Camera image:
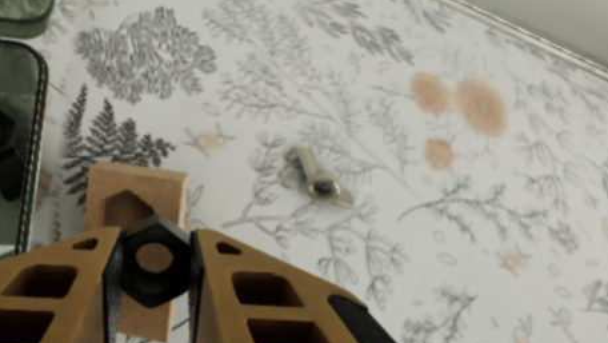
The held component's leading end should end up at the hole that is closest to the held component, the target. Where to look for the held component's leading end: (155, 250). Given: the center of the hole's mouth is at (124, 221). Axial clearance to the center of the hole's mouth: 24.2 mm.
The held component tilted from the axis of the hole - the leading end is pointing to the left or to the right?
Left

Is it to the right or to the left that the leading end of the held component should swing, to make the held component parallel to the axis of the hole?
Right

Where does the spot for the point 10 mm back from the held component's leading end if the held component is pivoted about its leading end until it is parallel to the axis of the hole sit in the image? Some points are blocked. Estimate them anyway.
(145, 268)

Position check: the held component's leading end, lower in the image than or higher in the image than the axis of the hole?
Higher

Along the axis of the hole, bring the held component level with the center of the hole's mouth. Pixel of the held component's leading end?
(171, 219)

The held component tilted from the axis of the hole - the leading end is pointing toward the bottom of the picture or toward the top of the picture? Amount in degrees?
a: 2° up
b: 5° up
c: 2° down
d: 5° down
d

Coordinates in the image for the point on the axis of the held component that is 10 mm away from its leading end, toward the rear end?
(153, 265)
